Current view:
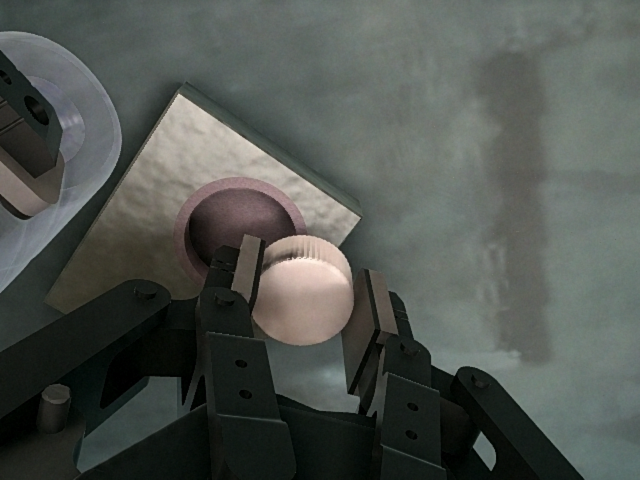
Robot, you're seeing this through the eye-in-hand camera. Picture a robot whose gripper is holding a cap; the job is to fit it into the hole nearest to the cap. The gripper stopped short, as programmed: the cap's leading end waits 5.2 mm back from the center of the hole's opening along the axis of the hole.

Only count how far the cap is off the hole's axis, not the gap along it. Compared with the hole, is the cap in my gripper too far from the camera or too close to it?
It's too far from the camera.
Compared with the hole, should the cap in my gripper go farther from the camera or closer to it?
It should go closer to the camera.
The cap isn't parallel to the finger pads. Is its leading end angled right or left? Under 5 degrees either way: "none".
none
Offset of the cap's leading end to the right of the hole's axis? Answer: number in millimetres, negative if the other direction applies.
20.9
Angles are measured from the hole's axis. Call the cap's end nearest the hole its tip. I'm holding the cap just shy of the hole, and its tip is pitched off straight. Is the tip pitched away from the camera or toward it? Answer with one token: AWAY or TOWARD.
TOWARD
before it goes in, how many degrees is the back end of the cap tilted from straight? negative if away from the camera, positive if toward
-5.3°
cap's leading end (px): [302, 277]
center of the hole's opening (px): [240, 241]
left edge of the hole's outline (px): [184, 235]
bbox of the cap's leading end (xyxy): [252, 233, 351, 318]
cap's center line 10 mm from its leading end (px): [301, 293]
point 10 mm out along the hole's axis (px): [238, 253]
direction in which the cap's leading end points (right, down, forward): [-0.01, -0.46, 0.89]
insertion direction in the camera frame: [-0.03, -0.37, 0.93]
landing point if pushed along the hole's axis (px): [302, 270]
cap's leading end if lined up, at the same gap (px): [239, 247]
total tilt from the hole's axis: 5.3 degrees
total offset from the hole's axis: 22.4 mm
